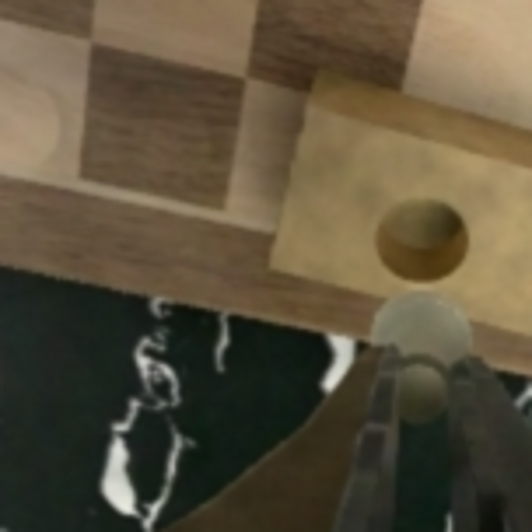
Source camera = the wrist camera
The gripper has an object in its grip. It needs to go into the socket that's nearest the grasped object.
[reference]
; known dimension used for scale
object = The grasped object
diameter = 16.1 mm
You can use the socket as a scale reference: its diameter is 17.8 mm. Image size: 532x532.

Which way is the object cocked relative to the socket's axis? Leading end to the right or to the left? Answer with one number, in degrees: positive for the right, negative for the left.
0.7
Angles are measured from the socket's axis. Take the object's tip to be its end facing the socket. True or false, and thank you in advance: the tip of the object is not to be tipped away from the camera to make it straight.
True
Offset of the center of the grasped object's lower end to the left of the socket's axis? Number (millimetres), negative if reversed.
-0.2
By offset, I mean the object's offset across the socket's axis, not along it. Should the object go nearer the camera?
Yes
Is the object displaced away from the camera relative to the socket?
Yes
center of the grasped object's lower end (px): (421, 334)
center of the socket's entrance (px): (422, 241)
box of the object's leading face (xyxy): [372, 288, 470, 378]
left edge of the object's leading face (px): (371, 333)
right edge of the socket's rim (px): (469, 242)
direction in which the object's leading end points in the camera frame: [-0.01, -0.35, 0.94]
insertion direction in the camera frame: [-0.02, -0.45, 0.89]
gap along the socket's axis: 30.7 mm
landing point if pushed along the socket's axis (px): (422, 250)
